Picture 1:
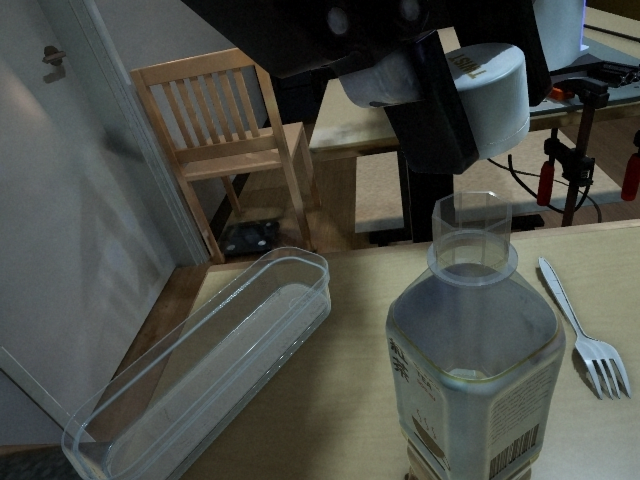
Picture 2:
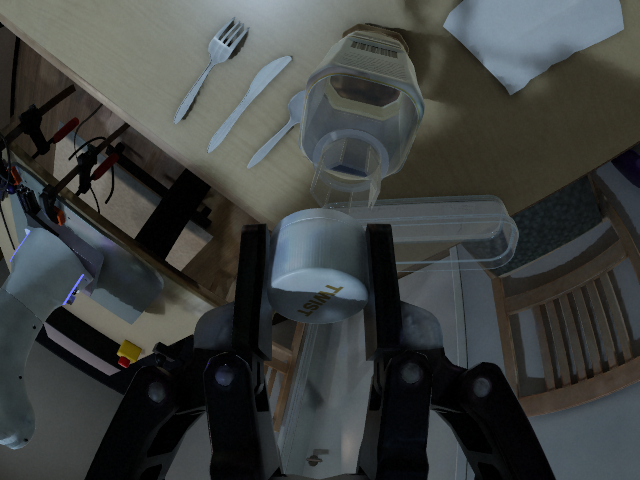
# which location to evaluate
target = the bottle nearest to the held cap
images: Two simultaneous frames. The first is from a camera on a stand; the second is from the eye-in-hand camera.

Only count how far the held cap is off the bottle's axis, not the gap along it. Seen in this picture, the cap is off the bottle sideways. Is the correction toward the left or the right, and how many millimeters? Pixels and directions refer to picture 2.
Toward the right, 4.6 mm
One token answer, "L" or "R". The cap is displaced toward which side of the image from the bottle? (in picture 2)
L
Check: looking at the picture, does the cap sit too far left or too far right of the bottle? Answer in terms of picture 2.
Too far left
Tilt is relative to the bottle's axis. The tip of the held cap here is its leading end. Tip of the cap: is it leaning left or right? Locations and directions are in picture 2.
Left.
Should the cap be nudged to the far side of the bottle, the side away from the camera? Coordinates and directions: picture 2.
No
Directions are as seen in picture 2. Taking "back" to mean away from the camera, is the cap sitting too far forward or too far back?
too far back
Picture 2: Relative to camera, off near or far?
Far
